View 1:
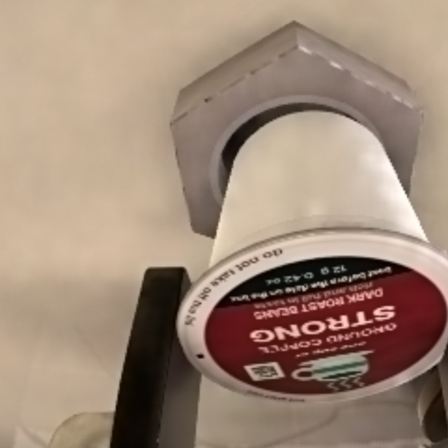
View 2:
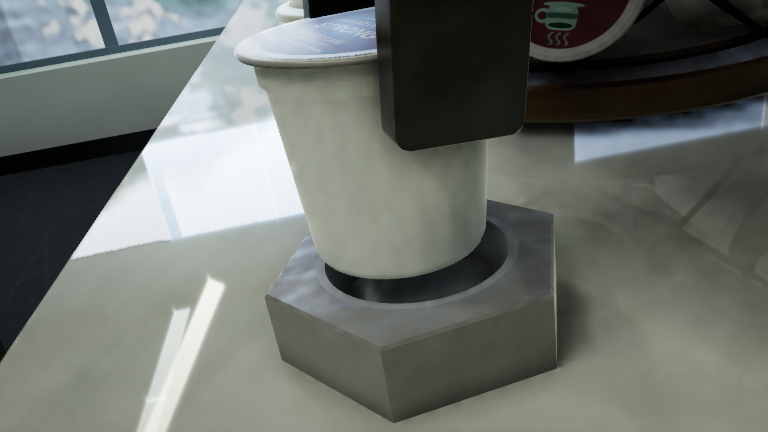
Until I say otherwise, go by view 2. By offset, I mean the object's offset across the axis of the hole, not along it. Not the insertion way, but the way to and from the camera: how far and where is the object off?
1.6 mm too far from the camera

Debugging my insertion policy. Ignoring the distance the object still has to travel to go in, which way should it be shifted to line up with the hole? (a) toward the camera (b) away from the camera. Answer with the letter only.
a

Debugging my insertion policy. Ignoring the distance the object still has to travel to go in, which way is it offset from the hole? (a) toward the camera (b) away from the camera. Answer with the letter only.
b

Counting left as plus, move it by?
-2.7 mm
